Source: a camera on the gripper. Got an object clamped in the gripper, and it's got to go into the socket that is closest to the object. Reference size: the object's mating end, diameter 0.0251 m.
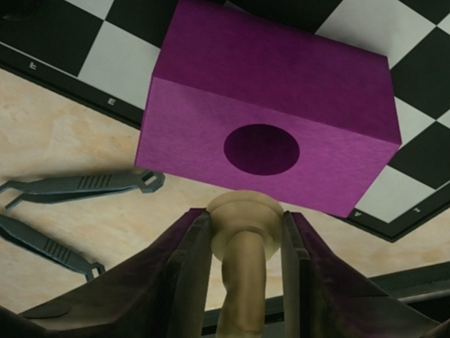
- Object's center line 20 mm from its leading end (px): [241, 275]
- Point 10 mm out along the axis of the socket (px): [259, 173]
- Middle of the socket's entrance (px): [261, 151]
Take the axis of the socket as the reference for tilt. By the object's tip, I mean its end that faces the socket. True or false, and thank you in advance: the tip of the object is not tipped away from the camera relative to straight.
False
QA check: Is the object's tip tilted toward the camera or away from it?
The tip is tilted 10° away from the camera.
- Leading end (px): [244, 219]
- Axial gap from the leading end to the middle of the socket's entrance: 29.9 mm
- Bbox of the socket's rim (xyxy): [223, 123, 300, 175]
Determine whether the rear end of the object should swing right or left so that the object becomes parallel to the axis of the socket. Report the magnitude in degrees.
3° left
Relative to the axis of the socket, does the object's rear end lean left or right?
Right
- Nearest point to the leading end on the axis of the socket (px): [254, 224]
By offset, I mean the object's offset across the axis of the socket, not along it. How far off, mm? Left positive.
3.0 mm
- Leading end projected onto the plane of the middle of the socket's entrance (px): [253, 146]
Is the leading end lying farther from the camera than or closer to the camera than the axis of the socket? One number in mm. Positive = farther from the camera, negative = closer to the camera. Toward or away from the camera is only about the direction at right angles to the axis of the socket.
-2.1
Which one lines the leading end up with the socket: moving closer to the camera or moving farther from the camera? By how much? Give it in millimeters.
2.1 mm farther
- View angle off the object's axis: 46°
